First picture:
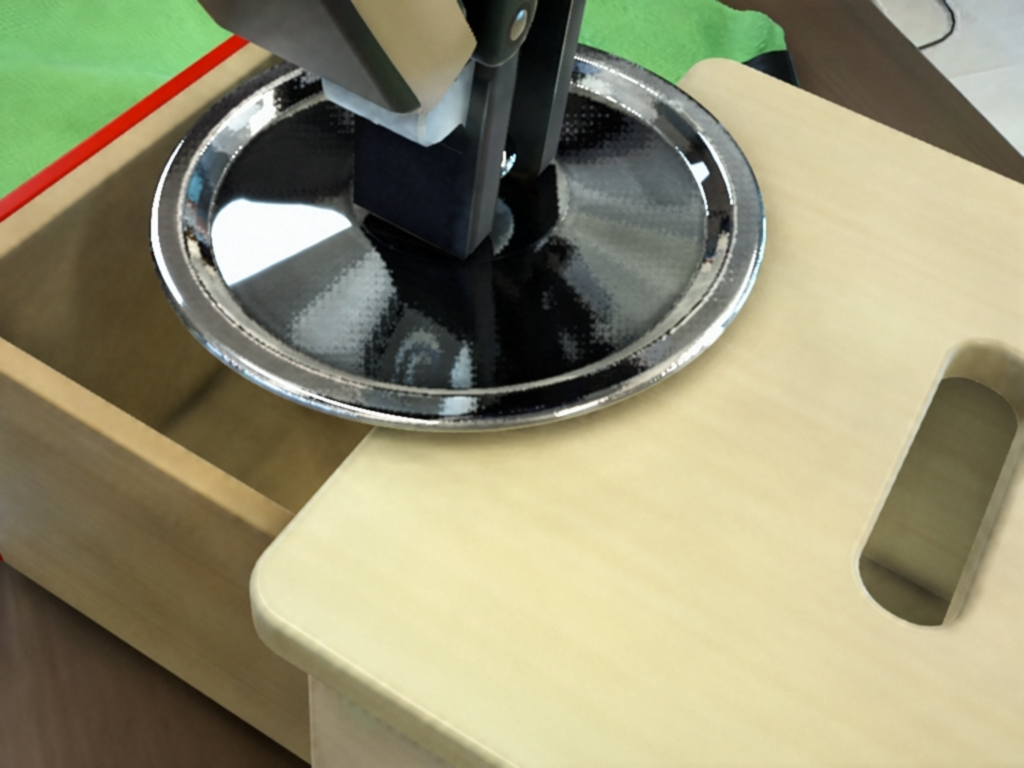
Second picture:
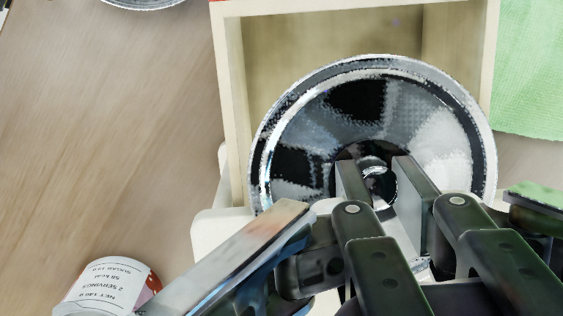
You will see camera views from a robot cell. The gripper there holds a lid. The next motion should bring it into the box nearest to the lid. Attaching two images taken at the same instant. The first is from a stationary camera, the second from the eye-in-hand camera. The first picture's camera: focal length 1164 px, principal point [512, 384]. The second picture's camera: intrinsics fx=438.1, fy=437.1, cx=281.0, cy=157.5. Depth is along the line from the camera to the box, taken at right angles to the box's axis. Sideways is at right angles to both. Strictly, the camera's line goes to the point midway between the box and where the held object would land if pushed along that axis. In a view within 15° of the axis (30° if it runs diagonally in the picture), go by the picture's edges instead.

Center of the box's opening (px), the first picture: [403, 271]
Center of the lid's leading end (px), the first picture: [460, 207]
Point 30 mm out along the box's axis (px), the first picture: [413, 139]
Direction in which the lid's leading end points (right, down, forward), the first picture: [-0.02, 0.67, 0.75]
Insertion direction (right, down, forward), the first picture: [-0.12, 0.62, 0.78]
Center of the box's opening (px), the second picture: [356, 144]
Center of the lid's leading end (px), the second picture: [370, 179]
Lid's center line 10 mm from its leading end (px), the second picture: [375, 187]
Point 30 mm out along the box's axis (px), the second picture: [370, 171]
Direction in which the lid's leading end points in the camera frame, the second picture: [0.00, -0.25, 0.97]
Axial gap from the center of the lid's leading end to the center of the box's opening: 18.6 mm
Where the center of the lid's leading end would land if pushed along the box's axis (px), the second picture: [361, 162]
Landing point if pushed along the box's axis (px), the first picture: [451, 284]
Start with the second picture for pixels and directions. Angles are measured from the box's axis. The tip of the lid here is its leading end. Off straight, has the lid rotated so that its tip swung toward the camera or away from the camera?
Away from the camera
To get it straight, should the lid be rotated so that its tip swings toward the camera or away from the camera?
Toward the camera
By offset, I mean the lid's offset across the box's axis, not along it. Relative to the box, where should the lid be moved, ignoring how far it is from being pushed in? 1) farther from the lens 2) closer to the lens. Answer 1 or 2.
2
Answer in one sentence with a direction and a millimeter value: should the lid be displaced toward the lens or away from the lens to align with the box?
It should be displaced 8.7 mm toward the lens.
